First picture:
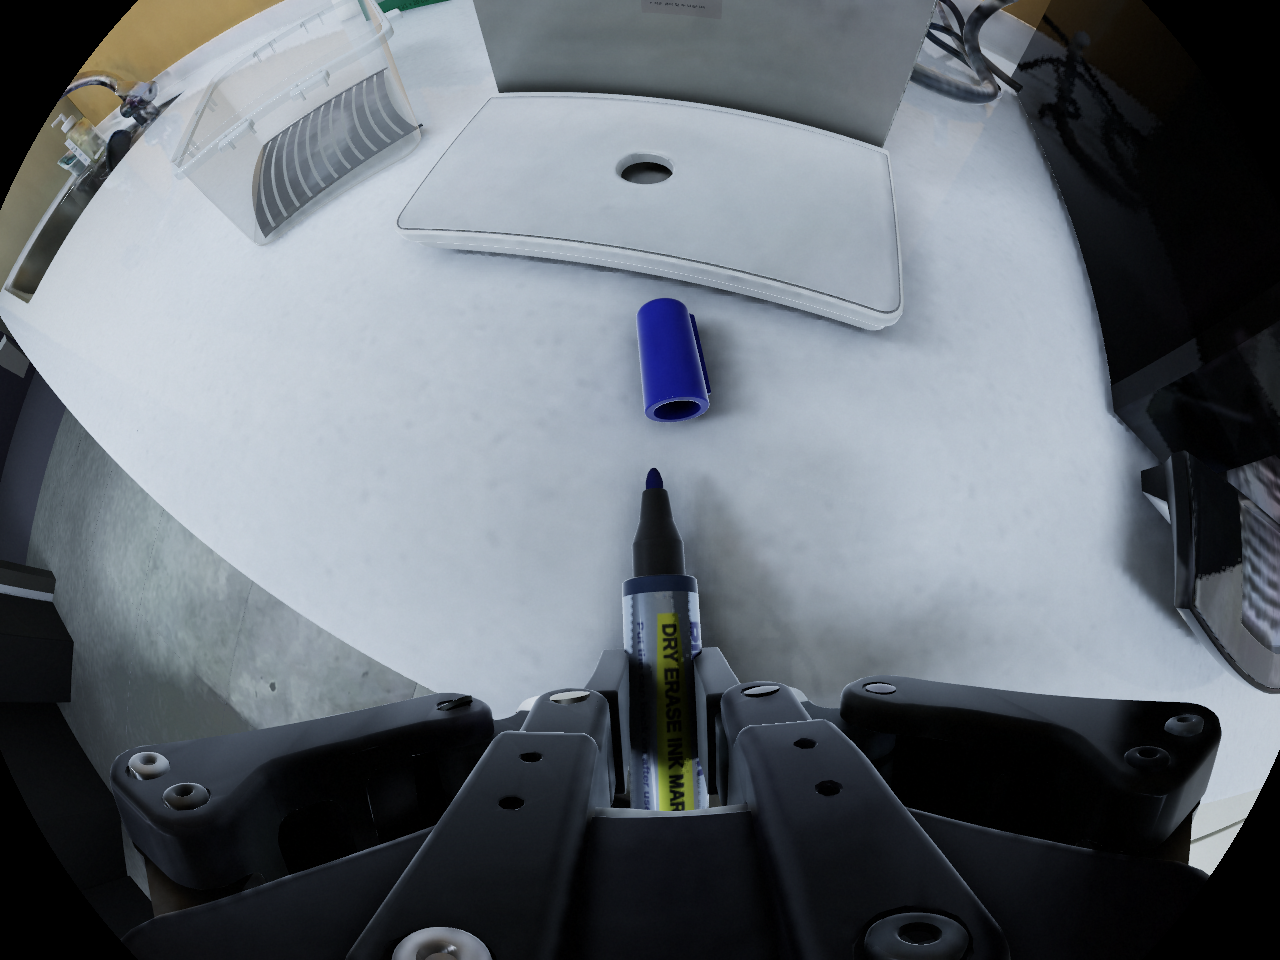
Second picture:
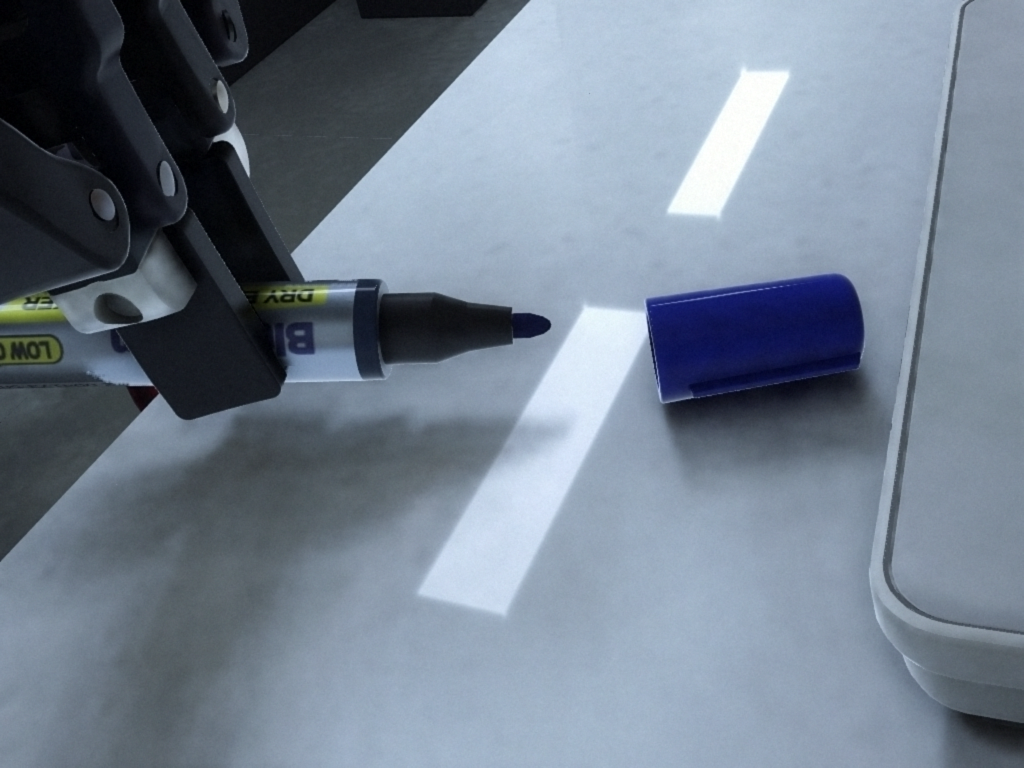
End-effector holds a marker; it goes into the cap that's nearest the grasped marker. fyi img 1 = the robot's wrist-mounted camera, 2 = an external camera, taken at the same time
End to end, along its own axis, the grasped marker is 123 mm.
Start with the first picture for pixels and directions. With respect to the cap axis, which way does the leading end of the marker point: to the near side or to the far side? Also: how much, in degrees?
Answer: 7° to the far side
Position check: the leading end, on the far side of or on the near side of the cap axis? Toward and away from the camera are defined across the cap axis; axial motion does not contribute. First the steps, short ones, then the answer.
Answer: The first picture: leading end at x=653, y=468, cap at x=677, y=410
The second picture: leading end at x=551, y=324, cap at x=652, y=351
Let g be the gap along the axis, d the offset away from the first picture's camera, and s the offset to the right in the first picture
s ≈ -8.6 mm
In the first picture it looks 14.2 mm out along the axis: 0.92 g + 0.39 d + 0.01 s = 14.2
In the second picture it looks -7.6 mm across the axis (down is positive): 0.83 d + 0.56 s = -7.6
Solving: g = 17.0 mm, d = -3.4 mm
So: Near side
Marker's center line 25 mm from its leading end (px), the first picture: x=658, y=560
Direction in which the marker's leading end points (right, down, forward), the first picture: [-0.04, -0.93, 0.37]
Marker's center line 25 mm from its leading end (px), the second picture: x=414, y=328
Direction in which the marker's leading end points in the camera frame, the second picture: [1.00, -0.02, -0.07]
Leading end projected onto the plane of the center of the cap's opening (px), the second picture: x=644, y=309
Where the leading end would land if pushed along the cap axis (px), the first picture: x=646, y=409
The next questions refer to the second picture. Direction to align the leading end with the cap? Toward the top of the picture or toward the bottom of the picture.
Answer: Down
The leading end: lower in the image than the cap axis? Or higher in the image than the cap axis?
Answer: Higher
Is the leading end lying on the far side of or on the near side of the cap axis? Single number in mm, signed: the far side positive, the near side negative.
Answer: 5.4
